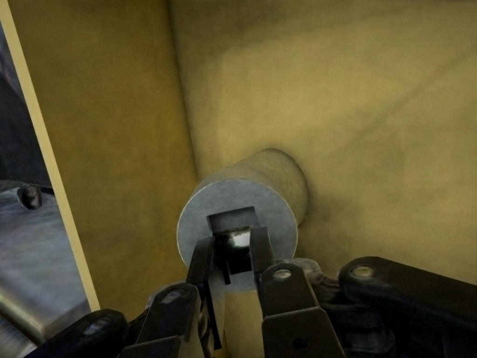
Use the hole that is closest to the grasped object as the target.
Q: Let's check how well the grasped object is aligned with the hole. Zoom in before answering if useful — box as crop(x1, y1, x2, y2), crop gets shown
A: crop(180, 180, 320, 320)
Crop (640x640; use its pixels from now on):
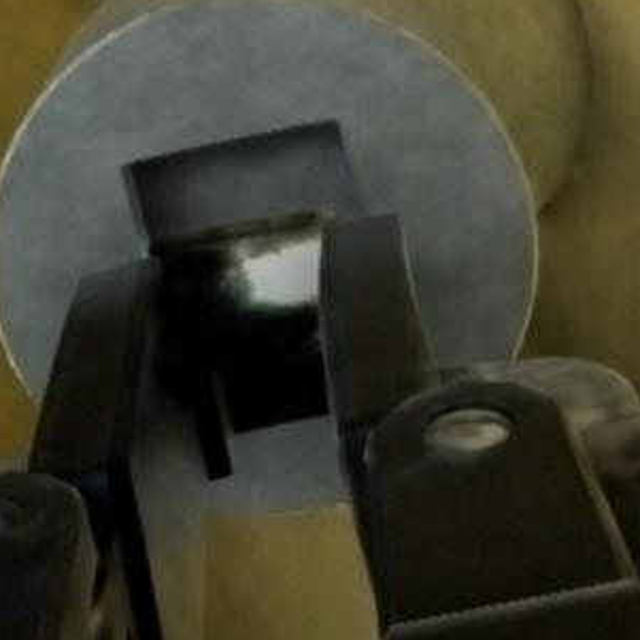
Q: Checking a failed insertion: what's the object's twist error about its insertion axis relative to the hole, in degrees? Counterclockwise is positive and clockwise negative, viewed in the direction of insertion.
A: -1.7°
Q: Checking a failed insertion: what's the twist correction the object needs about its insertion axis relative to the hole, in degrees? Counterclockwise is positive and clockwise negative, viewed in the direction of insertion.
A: 1.7°
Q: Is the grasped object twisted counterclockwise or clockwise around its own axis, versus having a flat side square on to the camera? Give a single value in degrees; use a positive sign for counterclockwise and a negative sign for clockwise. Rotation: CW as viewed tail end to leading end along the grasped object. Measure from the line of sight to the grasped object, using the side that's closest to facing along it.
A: 9.0
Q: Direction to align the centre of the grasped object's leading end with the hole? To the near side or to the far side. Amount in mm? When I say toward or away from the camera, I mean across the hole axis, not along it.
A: far side, 0.3 mm
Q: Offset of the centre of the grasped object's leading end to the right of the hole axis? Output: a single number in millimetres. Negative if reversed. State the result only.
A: 0.6
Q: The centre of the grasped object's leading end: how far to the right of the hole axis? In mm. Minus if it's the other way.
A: 0.6
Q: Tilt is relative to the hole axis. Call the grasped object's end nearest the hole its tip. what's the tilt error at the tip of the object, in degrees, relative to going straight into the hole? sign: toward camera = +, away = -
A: +10.9°
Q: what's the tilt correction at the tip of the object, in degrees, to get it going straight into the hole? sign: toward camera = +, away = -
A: -10.9°
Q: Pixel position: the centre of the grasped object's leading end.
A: (269, 319)
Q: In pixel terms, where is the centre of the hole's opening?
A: (262, 264)
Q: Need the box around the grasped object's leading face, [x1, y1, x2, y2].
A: [147, 201, 383, 430]
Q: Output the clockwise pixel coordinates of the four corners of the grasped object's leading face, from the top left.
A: (147, 235), (345, 201), (383, 399), (196, 430)
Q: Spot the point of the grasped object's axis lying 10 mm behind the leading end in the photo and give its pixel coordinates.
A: (271, 389)
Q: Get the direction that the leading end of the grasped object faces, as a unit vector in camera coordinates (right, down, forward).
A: [-0.02, -0.37, 0.93]
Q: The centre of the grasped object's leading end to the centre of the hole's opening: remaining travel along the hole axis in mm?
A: 14.1 mm
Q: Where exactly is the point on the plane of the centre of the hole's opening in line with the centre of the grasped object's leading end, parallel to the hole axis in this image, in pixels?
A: (268, 261)
